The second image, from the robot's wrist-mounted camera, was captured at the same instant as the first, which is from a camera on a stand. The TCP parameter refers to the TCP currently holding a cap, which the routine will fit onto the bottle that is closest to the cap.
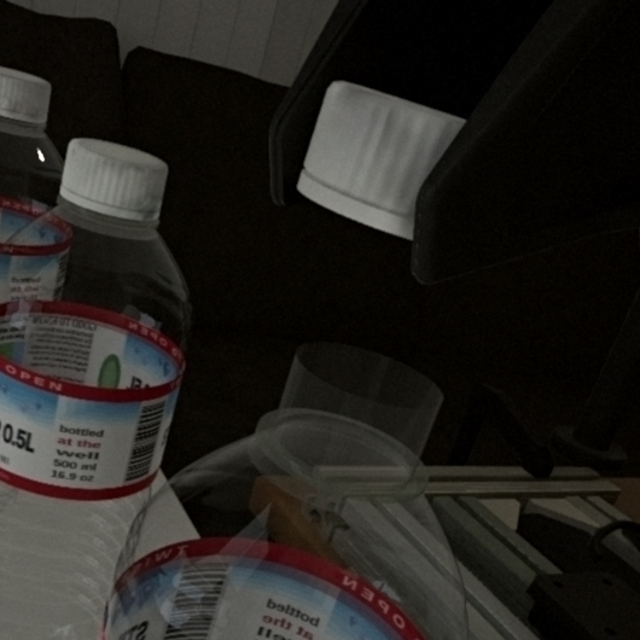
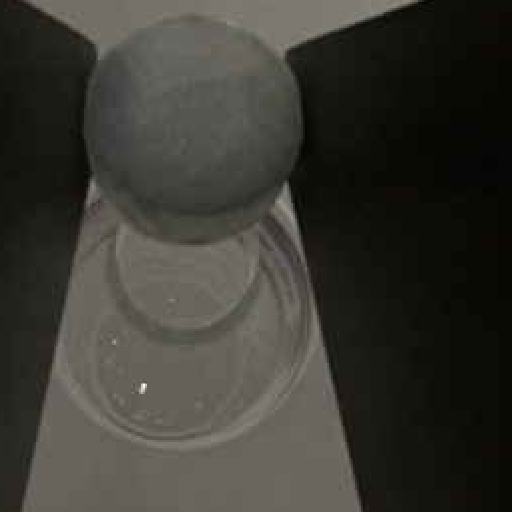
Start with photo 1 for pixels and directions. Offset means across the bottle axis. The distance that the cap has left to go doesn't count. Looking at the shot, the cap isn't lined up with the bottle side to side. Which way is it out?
Left

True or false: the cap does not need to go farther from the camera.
False
